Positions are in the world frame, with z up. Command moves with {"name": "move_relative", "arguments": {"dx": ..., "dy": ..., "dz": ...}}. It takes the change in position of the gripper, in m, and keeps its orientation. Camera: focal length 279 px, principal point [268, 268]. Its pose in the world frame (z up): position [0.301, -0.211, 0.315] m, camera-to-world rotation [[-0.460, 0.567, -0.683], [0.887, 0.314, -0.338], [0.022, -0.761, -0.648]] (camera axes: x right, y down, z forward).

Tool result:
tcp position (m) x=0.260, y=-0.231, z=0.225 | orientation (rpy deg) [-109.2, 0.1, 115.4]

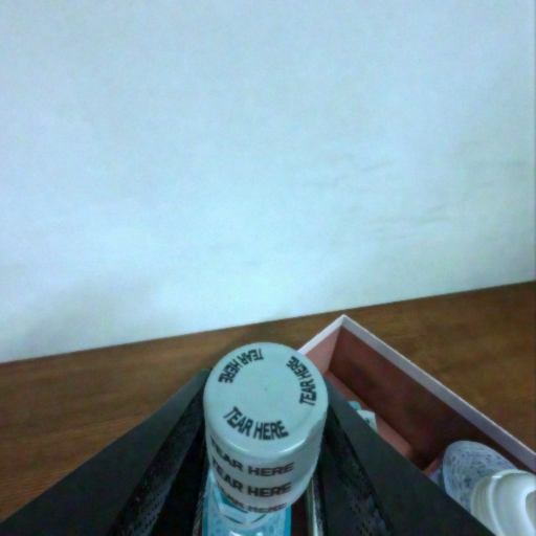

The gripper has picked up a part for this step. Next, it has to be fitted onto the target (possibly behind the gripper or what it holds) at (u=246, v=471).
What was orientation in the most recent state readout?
[-109.2, 0.1, 115.4]
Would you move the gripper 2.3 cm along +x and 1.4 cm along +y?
{"name": "move_relative", "arguments": {"dx": 0.023, "dy": 0.014, "dz": 0.000}}
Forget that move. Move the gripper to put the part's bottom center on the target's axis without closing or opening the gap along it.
{"name": "move_relative", "arguments": {"dx": 0.003, "dy": -0.005, "dz": 0.000}}
